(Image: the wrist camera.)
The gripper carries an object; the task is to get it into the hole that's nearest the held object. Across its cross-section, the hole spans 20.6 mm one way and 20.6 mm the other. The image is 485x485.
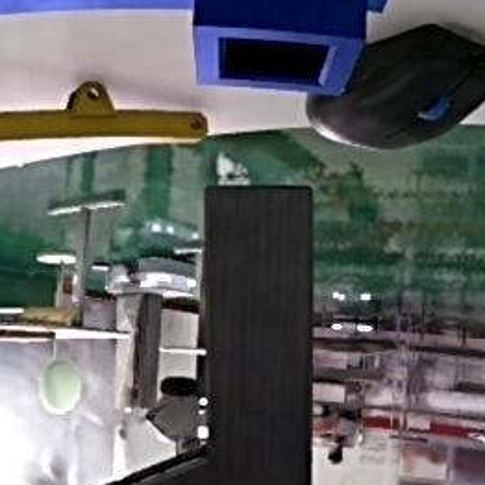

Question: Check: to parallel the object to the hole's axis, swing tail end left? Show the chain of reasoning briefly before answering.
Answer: Leading end at [256, 193]
50 mm back along its center line: [257, 441]
If it were straight, that would be at [240, 443]
The difference has a component of 17.2 px right
At about 5.04 px/mm, that's 17.2 / 5.04 = 3.4 mm
Its tail end leans asin(3.4 / 50) = 4° that way, so its leading end points left
=> yes
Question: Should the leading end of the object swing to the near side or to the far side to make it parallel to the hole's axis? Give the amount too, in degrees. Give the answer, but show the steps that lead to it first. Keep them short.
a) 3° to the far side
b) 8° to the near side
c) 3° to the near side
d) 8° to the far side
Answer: If it were straight, the object would be seen about 76° from end-on
It's seen about 79° from end-on
Its tail end leans 79 - 76 = 3° to the far side, so its leading end points to the near side
=> a
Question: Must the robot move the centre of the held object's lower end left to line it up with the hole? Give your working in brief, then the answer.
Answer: Leading end at [256, 193], hole at [274, 62]
Gap along the axis ≈ 30.0 mm
Pushed straight in, it lands at [265, 58]
Its miss has a component of 8.4 px left
Scale that way ≈ 5.0 px/mm
Offset = 8.4 / 5.0 = 1.7 mm
=> no
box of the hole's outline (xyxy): [221, 37, 333, 85]
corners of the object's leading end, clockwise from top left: [203, 184], [314, 185], [302, 202], [205, 202]
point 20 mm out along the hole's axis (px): [268, 150]
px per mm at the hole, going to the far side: 1.9
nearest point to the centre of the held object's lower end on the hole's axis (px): [264, 196]
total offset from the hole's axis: 2.6 mm
